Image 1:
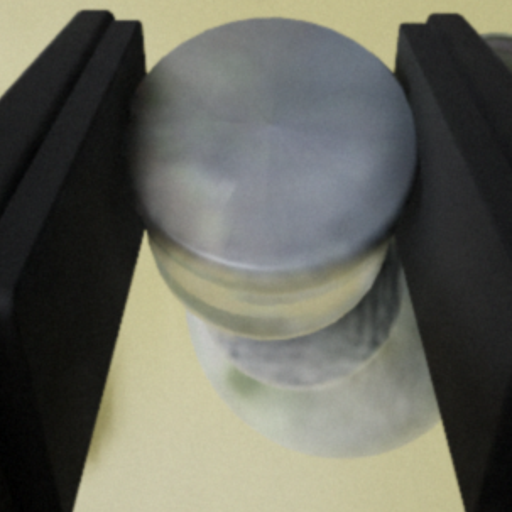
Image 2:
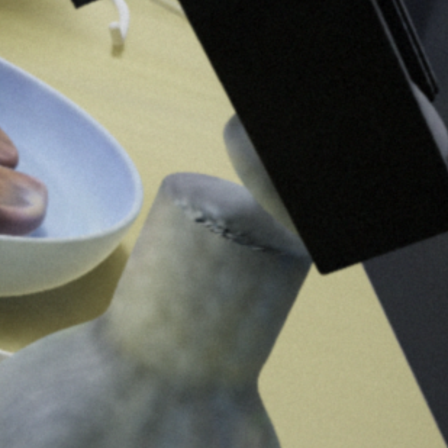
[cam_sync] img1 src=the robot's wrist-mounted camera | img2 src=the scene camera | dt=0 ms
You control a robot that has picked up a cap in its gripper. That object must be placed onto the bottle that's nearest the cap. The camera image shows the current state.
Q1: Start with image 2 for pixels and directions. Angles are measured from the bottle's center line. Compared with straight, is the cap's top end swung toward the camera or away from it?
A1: The top end is swung toward the camera.

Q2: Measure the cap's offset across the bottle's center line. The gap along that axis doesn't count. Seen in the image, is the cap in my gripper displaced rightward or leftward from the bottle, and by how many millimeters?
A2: Rightward, 5.3 mm

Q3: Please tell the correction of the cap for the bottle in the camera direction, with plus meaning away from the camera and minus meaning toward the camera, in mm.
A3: -4.2 mm

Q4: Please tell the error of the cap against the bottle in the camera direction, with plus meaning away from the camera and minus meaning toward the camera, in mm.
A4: +4.2 mm

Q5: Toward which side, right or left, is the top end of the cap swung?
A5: right

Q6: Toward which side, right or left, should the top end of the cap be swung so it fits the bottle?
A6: left
